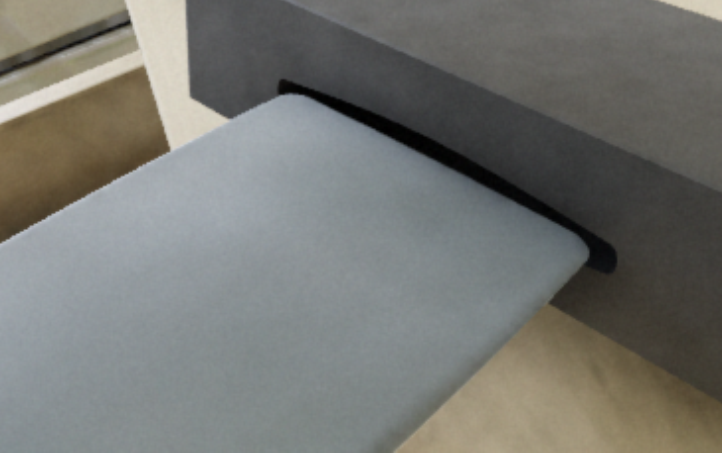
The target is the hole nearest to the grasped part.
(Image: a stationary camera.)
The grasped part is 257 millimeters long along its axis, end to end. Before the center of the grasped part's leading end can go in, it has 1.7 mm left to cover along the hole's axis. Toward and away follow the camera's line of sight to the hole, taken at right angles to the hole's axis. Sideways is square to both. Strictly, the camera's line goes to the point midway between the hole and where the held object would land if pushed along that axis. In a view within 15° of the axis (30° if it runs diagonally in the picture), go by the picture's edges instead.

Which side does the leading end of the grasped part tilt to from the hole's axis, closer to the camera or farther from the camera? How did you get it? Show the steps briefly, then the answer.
If it were straight, the grasped part would be seen about 48° from end-on
It's seen about 52° from end-on
Its back end leans 52 - 48 = 4° farther from the camera, so its leading end points closer to the camera
So: closer
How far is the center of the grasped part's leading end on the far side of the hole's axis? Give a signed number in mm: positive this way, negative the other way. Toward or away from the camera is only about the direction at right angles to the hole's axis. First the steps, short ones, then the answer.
Leading end at (427, 157), hole at (425, 163)
Gap along the axis ≈ 1.7 mm
Pushed straight in, it lands at (435, 152)
Its miss has a component of 15.0 px closer to the camera
Scale that way ≈ 4.77 px/mm
Offset = 15.0 / 4.77 = 3.1 mm
So: -3.1
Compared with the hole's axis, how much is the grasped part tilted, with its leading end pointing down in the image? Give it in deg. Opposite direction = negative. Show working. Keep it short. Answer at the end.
Leading end at (427, 157)
50 mm back along its center line: (146, 359)
If it were straight, that would be at (140, 326)
The difference has a component of 32.0 px down in the image
At about 8.99 px/mm, that's 32.0 / 8.99 = 3.6 mm
Its back end leans asin(3.6 / 50) = 4° that way, so its leading end points up in the image
So: -4
